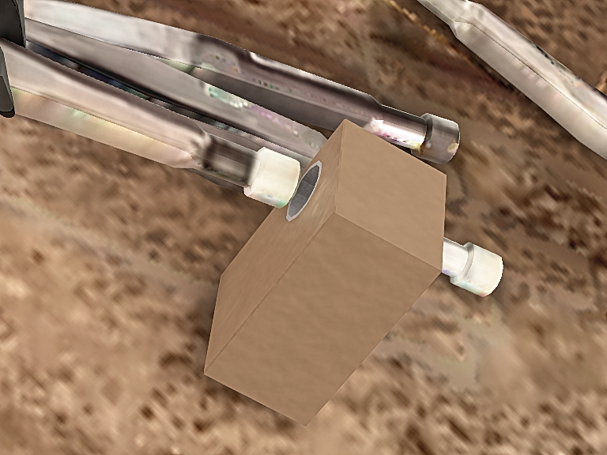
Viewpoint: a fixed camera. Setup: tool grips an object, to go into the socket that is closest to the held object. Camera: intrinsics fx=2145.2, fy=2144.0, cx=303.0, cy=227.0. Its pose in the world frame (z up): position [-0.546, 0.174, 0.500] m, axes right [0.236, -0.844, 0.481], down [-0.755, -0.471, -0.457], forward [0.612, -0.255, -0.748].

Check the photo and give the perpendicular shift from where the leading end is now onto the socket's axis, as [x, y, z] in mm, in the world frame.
[-7.1, -0.1, 9.3]
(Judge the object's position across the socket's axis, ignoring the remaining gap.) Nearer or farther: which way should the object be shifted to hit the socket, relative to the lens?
Nearer
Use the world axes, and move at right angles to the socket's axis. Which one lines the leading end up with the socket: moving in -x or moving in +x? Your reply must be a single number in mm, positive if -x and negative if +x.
7
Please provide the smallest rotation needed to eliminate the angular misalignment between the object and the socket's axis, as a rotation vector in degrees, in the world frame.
[1, 0, -8]
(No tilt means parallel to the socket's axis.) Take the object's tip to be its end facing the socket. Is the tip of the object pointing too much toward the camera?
No
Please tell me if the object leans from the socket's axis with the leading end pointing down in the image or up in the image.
Up
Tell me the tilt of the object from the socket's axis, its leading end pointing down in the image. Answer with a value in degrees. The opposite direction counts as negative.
-7
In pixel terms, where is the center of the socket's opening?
(304, 190)
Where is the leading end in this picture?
(291, 185)
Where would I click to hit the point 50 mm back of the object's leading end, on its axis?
(176, 141)
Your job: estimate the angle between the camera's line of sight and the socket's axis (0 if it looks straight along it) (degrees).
75 degrees
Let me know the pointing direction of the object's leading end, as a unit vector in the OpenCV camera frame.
[0.88, 0.33, 0.34]
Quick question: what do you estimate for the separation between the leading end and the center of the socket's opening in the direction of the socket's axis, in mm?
2 mm
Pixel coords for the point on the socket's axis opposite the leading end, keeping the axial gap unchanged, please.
(299, 188)
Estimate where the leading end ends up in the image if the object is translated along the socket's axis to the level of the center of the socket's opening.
(296, 188)
